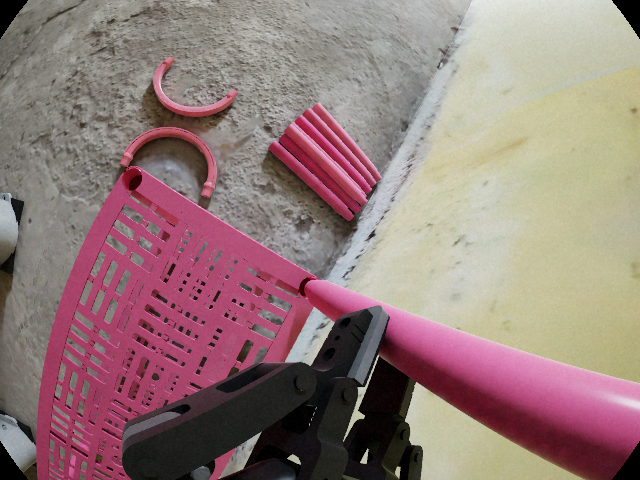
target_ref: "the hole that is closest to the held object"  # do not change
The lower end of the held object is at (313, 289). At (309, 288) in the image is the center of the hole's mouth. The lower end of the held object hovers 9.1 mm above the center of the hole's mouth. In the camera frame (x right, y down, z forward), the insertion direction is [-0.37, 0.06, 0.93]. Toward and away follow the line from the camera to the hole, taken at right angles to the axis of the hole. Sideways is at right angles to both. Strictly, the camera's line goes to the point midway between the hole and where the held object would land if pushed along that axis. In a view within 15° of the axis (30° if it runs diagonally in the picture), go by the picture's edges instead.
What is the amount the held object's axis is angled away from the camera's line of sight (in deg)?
19

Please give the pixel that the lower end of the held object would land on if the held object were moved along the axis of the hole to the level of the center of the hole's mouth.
(310, 288)

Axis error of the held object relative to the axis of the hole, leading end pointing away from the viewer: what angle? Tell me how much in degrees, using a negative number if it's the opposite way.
2

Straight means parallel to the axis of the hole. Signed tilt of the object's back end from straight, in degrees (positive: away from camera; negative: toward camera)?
-2°

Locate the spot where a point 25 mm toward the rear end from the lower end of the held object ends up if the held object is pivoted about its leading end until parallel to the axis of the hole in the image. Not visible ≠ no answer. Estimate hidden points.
(323, 292)

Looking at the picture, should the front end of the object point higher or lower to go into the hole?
lower

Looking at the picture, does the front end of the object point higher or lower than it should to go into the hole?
higher

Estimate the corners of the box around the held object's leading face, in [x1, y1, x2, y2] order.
[304, 279, 322, 298]

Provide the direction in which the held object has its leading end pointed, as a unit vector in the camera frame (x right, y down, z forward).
[-0.31, 0.01, 0.95]

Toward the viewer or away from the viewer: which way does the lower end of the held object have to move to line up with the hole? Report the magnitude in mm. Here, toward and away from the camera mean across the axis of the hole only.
1 mm toward
